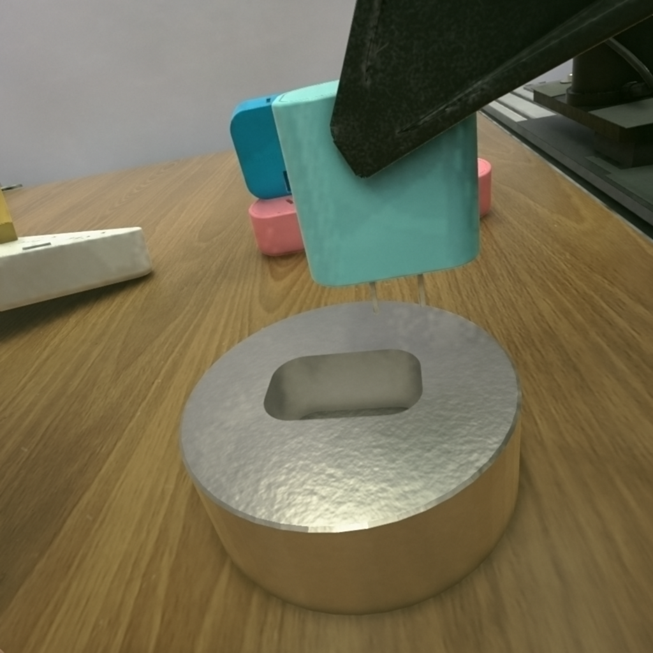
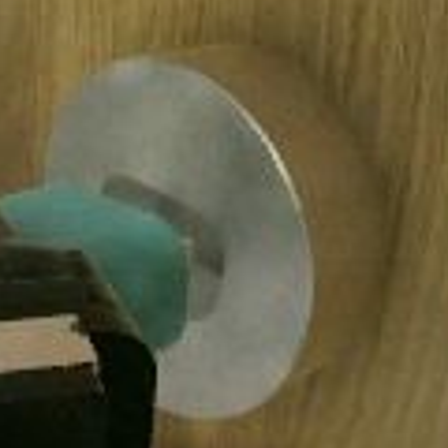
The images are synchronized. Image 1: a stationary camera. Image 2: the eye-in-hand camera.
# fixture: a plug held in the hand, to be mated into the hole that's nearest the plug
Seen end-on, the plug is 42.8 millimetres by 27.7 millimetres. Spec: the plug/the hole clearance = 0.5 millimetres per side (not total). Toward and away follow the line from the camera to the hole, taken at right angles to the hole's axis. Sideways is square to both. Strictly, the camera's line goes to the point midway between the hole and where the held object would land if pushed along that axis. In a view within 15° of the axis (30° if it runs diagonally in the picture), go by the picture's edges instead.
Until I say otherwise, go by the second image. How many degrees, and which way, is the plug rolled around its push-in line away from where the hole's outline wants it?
6° counterclockwise.
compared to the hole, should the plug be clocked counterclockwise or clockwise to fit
clockwise
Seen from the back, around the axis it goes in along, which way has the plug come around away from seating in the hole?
Counterclockwise
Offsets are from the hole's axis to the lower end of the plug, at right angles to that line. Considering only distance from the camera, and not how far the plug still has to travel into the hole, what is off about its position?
It is too close to the camera
